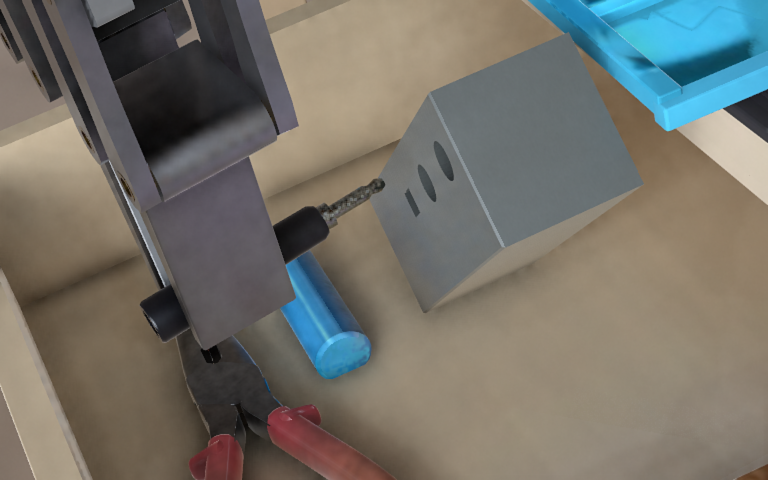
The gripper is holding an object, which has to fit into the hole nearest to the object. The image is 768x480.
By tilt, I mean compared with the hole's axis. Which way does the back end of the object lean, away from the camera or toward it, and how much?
Toward the camera, 2 degrees.
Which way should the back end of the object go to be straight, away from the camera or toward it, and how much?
Away from the camera, 2 degrees.
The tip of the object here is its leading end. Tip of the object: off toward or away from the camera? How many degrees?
Away, 2°
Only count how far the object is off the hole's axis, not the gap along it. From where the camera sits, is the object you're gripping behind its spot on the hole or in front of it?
In front
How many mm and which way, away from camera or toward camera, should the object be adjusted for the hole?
3.5 mm away from the camera.
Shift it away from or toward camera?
Away
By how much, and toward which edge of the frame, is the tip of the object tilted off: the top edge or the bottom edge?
7° toward the top edge
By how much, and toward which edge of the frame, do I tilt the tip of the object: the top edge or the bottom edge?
7° toward the bottom edge
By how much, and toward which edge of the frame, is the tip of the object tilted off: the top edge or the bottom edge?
7° toward the top edge
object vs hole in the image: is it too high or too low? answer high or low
high
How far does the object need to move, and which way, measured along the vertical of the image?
4.4 mm toward the bottom
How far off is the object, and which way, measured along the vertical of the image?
4.4 mm toward the top
